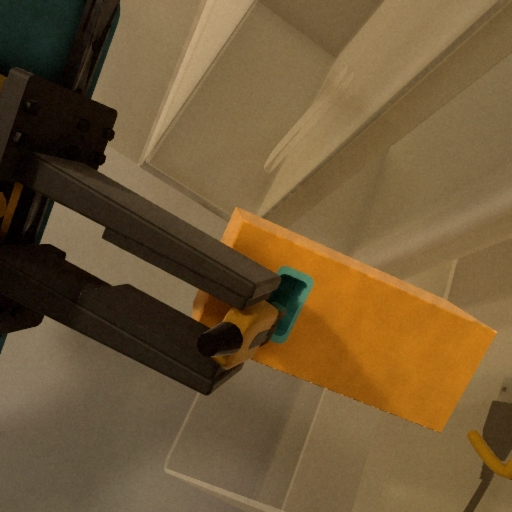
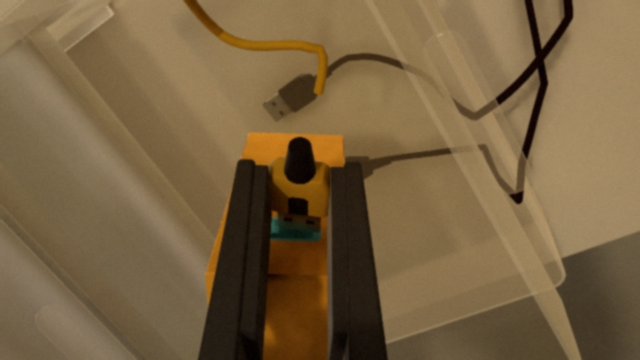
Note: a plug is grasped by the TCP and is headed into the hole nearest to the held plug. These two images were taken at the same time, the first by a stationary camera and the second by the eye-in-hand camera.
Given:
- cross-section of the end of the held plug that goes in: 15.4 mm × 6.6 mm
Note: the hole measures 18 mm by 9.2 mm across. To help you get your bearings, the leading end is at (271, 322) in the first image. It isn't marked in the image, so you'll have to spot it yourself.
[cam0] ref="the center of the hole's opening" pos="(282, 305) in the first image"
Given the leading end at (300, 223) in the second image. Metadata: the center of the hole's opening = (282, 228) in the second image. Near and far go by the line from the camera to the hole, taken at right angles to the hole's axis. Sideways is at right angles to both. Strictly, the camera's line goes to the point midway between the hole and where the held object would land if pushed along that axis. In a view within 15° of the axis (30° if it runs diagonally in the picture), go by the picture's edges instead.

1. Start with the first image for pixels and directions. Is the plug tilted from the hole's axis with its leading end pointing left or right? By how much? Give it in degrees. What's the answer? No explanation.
21° right
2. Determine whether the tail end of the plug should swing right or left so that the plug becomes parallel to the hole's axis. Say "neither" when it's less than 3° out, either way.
Right
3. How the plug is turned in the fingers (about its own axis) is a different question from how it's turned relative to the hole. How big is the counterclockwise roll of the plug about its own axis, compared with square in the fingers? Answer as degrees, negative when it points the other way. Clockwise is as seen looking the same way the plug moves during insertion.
-7
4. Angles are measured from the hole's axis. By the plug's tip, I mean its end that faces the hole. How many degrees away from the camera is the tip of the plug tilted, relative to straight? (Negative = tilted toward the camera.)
23°
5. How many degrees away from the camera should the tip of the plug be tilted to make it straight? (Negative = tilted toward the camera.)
-23°
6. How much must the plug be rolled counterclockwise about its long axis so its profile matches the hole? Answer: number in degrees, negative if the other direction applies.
6
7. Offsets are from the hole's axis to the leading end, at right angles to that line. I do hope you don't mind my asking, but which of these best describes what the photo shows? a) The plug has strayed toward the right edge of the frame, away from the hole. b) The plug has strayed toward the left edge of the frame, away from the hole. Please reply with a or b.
b
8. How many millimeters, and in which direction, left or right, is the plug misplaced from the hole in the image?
4.9 mm, left
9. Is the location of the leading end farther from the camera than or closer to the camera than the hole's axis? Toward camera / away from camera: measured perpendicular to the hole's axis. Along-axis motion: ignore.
Farther
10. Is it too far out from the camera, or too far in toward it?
Too far out from the camera, 2.3 mm.
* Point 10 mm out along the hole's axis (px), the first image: (287, 316)
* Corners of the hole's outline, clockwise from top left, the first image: (281, 271), (309, 283), (283, 338), (255, 326)
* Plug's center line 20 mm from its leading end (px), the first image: (243, 332)
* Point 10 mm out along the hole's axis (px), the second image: (282, 199)
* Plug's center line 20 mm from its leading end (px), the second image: (300, 188)
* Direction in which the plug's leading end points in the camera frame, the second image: [-0.03, 0.50, 0.86]
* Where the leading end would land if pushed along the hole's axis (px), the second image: (300, 232)
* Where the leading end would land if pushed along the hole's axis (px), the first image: (269, 319)
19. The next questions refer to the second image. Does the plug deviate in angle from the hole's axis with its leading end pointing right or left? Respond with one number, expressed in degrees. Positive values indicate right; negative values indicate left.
1
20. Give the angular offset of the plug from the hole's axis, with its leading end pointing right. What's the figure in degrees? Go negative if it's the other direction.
1
